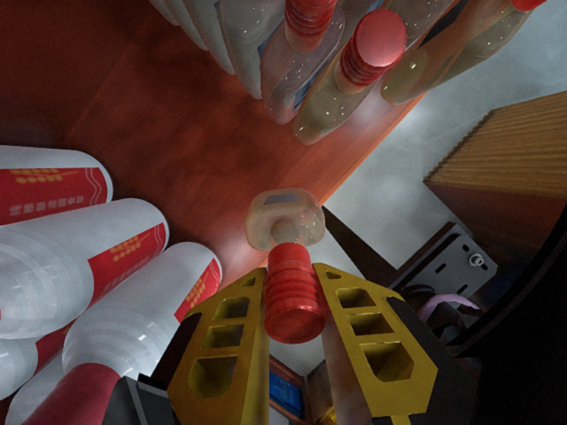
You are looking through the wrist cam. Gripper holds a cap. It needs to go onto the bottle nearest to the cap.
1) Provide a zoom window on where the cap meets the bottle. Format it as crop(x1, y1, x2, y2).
crop(200, 210, 350, 360)
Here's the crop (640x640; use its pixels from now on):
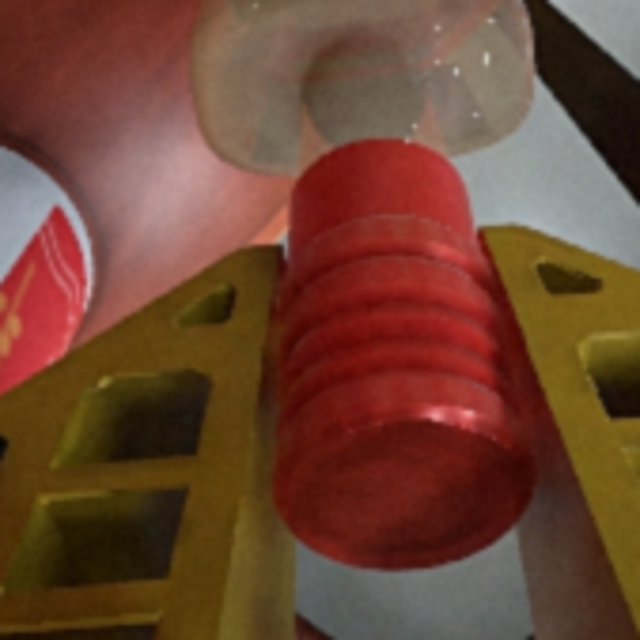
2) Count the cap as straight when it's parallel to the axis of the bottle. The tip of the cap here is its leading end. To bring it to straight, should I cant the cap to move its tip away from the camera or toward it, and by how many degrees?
Tip away from the camera, 18°
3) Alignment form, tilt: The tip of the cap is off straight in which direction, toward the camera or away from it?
The tip is off straight by 18° toward the camera.
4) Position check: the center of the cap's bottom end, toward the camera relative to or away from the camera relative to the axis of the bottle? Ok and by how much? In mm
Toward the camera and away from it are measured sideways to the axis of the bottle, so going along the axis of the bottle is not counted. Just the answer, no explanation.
Away, 1.9 mm
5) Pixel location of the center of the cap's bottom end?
(378, 205)
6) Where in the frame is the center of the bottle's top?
(374, 170)
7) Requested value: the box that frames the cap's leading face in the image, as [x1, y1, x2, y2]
[289, 134, 467, 271]
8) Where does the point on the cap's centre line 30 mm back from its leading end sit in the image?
(399, 432)
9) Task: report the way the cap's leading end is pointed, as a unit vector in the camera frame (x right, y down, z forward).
[-0.04, -0.50, 0.87]
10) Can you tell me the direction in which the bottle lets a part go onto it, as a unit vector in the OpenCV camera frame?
[-0.02, -0.21, 0.98]
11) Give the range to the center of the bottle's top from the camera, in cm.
11.9 cm
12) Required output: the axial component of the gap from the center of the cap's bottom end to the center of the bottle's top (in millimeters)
6.3 mm
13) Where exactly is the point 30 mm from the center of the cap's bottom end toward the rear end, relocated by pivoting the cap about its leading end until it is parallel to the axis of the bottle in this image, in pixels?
(395, 348)
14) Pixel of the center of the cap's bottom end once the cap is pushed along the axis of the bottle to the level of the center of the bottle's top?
(376, 185)
